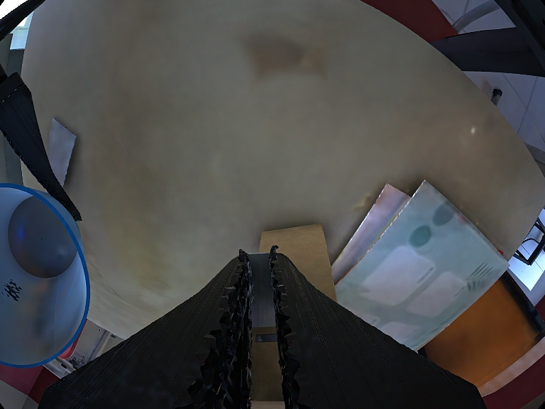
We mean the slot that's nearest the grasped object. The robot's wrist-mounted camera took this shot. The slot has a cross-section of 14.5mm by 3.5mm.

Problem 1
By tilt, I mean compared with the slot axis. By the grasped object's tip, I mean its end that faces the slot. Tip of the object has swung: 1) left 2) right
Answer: 1
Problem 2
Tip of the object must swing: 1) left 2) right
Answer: 2
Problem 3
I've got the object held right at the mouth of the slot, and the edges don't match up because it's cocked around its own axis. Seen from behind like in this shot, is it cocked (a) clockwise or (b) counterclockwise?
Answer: b
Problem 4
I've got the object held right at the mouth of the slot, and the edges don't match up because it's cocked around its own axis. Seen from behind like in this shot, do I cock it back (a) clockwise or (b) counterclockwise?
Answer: a
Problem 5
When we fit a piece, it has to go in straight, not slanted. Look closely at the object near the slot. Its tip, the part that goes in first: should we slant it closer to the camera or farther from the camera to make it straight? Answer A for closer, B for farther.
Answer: B
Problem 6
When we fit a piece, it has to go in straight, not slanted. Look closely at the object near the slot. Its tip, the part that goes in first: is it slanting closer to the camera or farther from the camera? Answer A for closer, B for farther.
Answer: A
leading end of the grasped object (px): [266, 326]
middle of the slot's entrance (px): [274, 337]
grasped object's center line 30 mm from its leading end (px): [260, 255]
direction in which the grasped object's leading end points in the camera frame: [0.07, 1.00, -0.04]
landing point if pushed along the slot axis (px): [271, 338]
